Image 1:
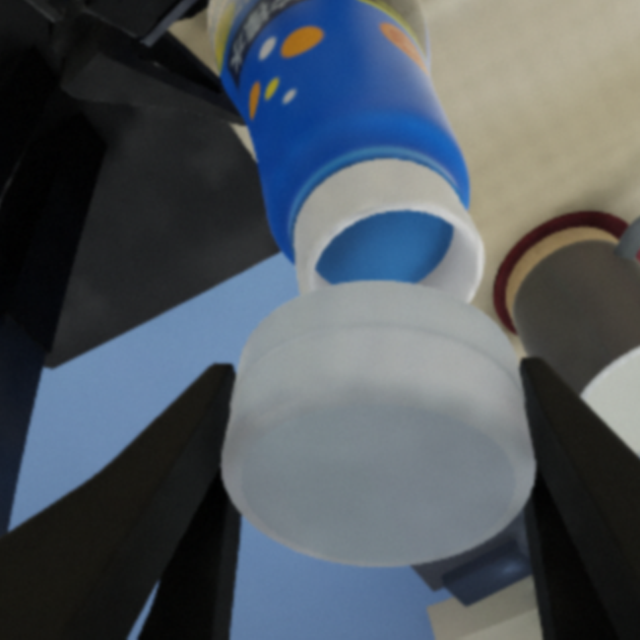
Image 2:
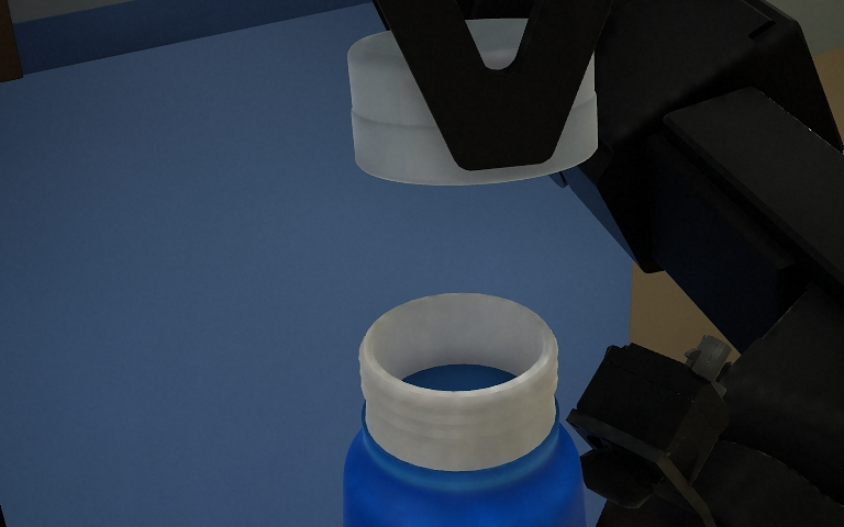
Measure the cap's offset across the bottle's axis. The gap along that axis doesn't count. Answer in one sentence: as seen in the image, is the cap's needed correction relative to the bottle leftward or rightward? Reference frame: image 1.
Its needed correction is rightward.

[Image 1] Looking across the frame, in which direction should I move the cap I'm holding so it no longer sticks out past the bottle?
To the right.

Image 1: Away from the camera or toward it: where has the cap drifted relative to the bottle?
Toward it

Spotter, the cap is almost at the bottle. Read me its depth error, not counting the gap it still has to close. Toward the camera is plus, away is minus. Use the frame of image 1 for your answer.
+7 mm

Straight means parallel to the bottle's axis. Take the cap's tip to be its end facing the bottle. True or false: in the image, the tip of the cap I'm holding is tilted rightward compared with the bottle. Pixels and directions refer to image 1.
True
